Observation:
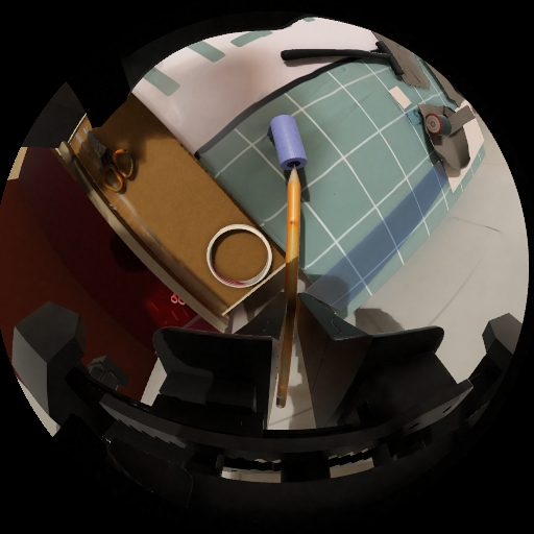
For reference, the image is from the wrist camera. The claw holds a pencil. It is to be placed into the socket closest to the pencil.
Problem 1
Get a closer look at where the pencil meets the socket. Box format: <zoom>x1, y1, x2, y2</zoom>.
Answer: <zoom>230, 110, 340, 220</zoom>
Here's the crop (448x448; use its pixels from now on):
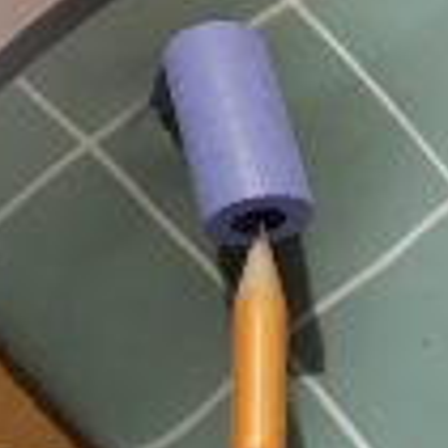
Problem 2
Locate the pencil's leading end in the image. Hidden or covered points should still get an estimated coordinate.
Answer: (260, 221)
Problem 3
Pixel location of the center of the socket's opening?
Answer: (259, 221)
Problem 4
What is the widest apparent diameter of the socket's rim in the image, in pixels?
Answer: 57
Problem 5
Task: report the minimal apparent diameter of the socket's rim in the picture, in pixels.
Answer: 25
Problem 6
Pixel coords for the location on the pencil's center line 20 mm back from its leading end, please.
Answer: (259, 343)
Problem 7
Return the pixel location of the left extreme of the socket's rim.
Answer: (231, 227)
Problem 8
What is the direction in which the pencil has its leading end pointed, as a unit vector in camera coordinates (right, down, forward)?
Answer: [0.04, -1.00, -0.09]
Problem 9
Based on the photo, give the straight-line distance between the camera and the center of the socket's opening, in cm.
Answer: 12.4 cm
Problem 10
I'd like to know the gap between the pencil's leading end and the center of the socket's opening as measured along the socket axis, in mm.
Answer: 2
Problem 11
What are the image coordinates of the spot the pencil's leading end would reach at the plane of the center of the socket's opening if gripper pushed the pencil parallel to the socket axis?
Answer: (258, 212)
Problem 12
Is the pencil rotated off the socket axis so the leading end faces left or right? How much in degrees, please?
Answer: 11.8° right
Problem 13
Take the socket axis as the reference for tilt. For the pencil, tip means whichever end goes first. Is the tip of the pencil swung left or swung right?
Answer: It's swung right.
